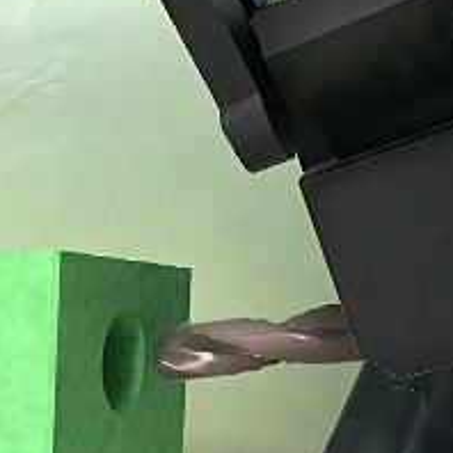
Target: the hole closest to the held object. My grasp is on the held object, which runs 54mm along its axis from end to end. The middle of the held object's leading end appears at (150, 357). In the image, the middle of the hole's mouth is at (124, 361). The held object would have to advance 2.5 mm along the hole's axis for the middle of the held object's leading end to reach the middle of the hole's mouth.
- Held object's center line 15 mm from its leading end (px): (305, 337)
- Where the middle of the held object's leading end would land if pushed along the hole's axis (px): (127, 356)

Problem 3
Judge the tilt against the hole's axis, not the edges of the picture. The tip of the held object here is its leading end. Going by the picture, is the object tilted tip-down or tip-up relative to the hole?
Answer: tip-down

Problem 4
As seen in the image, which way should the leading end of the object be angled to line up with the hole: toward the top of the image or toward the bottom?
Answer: top

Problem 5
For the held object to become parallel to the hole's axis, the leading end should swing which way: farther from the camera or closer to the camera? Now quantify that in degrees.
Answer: Farther, 3 degrees

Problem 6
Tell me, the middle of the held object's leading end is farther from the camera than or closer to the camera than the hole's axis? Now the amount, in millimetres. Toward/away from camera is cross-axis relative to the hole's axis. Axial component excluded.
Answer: Farther, 0.6 mm
